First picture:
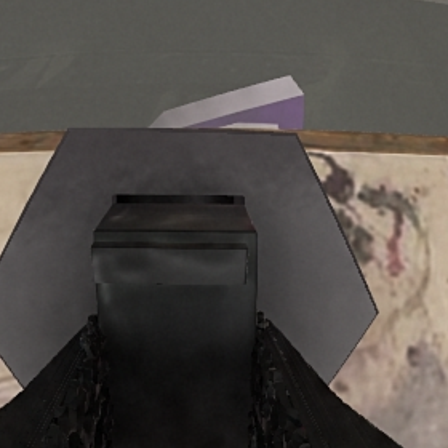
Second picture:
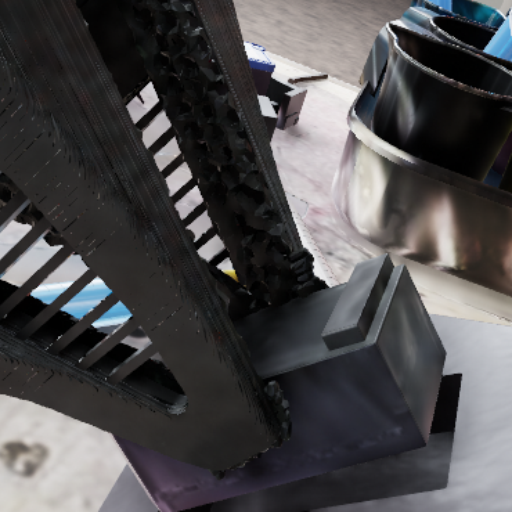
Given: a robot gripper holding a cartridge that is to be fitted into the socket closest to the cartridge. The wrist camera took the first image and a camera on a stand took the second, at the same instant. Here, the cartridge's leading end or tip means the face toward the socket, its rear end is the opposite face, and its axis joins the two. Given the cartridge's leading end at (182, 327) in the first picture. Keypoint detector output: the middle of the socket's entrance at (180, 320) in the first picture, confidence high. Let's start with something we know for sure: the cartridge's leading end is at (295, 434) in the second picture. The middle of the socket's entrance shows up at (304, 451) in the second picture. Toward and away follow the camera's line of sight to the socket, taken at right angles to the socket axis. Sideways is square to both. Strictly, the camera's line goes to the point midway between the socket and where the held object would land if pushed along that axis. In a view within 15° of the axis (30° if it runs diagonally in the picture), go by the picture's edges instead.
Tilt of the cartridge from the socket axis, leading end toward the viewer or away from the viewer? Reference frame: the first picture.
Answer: toward

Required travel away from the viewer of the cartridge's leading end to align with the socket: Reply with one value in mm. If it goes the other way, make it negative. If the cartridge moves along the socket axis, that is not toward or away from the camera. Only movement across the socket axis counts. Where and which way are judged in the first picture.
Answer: 0

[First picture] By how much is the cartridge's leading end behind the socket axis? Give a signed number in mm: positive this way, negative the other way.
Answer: 0

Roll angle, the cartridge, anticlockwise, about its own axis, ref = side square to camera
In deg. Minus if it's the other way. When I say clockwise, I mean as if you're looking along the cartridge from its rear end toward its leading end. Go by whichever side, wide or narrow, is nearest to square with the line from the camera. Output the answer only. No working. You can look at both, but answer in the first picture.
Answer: +2

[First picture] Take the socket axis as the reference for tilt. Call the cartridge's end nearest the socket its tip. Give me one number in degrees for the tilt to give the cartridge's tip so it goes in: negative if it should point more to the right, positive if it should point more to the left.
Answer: +6°

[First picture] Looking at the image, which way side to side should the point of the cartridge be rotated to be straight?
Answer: Left
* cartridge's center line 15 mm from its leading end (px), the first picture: (180, 362)
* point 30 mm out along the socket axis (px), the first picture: (192, 383)
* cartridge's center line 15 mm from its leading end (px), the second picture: (258, 368)
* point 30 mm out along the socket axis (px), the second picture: (236, 321)
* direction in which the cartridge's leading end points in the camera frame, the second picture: [0.42, 0.86, 0.29]
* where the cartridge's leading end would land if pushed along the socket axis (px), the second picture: (304, 451)
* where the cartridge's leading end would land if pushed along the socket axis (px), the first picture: (181, 320)
